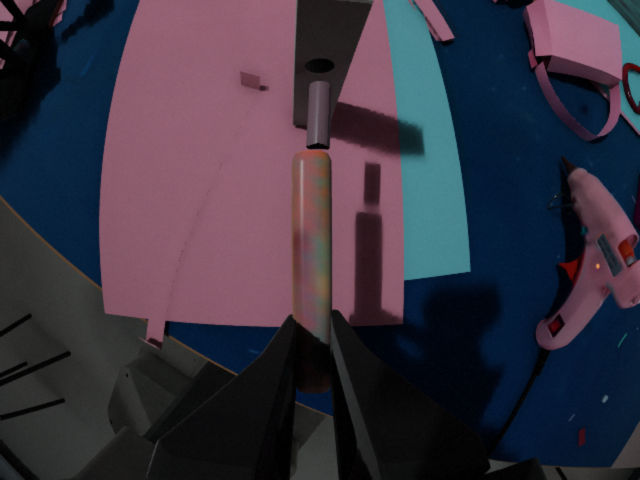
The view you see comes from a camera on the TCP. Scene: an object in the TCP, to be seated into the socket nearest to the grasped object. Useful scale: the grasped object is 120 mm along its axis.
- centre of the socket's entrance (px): (319, 66)
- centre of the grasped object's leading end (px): (320, 85)
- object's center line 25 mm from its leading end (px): (320, 144)
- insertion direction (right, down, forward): [-0.02, -1.00, -0.01]
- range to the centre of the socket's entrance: 13.2 cm
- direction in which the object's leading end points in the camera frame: [0.00, -1.00, -0.03]
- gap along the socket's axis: 0.0112 m
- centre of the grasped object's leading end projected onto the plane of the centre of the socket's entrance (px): (320, 62)
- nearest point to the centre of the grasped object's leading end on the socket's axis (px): (320, 88)
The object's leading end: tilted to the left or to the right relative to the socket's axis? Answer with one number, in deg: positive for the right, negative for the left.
2
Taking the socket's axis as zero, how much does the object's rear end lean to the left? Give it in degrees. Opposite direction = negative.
2
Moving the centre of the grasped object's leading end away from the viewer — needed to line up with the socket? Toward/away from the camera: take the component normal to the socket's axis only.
yes
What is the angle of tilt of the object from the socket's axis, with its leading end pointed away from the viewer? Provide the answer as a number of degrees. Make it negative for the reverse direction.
-1
